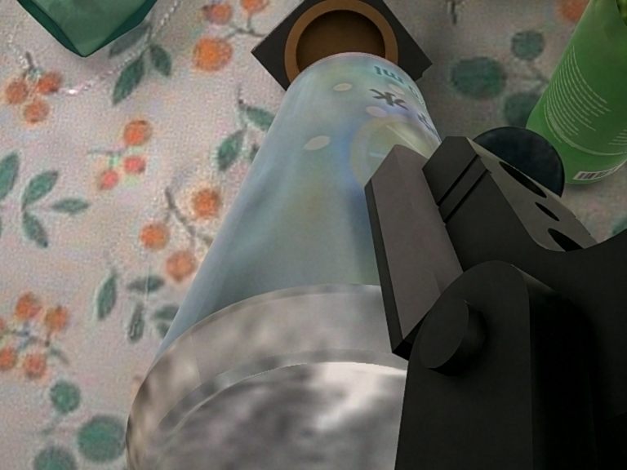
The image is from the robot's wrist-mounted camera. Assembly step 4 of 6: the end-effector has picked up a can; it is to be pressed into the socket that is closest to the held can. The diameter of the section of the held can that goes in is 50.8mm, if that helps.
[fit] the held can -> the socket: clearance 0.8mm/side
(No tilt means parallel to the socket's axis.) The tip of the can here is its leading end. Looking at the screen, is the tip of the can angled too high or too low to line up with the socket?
Too high

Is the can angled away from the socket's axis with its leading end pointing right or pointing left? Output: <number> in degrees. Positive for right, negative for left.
+3

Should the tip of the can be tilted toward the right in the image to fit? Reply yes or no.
no
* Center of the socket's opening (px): (341, 58)
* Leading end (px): (352, 129)
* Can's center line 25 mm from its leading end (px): (351, 153)
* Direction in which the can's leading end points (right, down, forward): [0.06, -0.46, 0.89]

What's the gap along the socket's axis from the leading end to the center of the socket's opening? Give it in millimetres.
Hard to tell from nearly end-on: about 139 to 176 mm. A side view would settle it.
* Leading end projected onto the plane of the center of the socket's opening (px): (342, 57)
